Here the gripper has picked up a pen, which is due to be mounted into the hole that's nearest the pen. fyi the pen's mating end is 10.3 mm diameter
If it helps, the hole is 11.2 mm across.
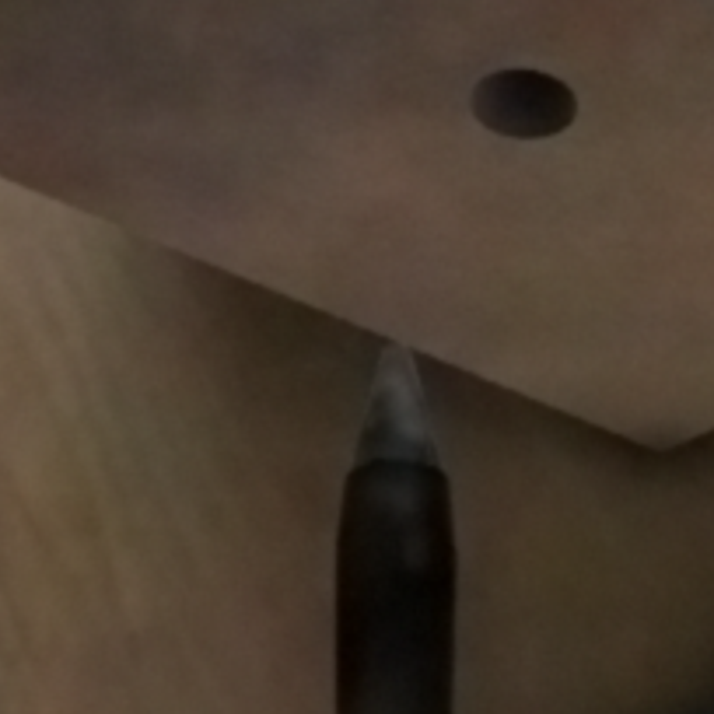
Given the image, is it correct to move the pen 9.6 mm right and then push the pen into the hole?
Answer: No. Tilt the pen's back end 7° left, pivoting on its leading end. Then make that move, and slide it straight in.
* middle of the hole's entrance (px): (523, 105)
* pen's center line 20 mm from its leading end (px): (397, 556)
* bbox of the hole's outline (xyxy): [469, 69, 577, 138]
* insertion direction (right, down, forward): [0.10, -0.88, 0.46]
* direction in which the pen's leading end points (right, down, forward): [-0.02, -0.88, 0.47]
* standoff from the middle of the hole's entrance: 30.0 mm
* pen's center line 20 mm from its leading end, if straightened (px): (369, 556)
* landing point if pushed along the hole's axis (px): (430, 96)
